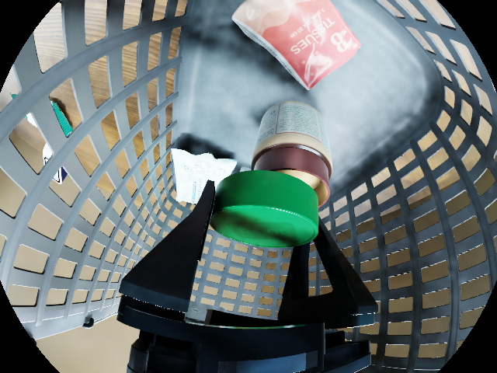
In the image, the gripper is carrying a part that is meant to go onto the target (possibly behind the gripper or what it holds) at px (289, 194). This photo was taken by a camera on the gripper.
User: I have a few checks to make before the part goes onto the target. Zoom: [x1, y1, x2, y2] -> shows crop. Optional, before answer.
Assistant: [150, 50, 360, 260]
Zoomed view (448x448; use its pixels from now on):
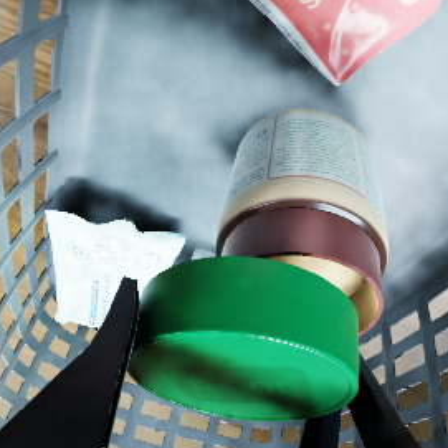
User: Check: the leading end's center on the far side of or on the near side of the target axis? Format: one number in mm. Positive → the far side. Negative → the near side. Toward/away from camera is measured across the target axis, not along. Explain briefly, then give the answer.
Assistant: Leading end at [247, 326], target at [297, 308]
Gap along the axis ≈ 14.7 mm
Pushed straight on, it lands at [253, 287]
Its miss has a component of 15.8 px to the near side
Scale that way ≈ 1.67 px/mm
Offset = 15.8 / 1.67 = 9.5 mm
=> -9.5
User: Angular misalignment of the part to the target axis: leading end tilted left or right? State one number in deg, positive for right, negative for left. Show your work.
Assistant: Leading end at [247, 326]
20 mm back along its center line: [239, 387]
If it were straight, that would be at [237, 387]
The difference has a component of 2.3 px right
At about 3.53 px/mm, that's 2.3 / 3.53 = 0.7 mm
Its back end leans asin(0.7 / 20) = 2° that way, so its leading end points left
=> -2
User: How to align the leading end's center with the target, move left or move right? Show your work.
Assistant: Leading end at [247, 326], target at [297, 308]
Gap along the axis ≈ 14.7 mm
Pushed straight on, it lands at [253, 287]
Its miss has a component of 46.3 px left
Scale that way ≈ 2.98 px/mm
Offset = 46.3 / 2.98 = 15.5 mm
=> right
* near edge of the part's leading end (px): [247, 255]
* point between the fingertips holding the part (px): [242, 328]
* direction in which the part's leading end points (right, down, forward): [0.15, -0.82, 0.55]
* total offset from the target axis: 18.2 mm
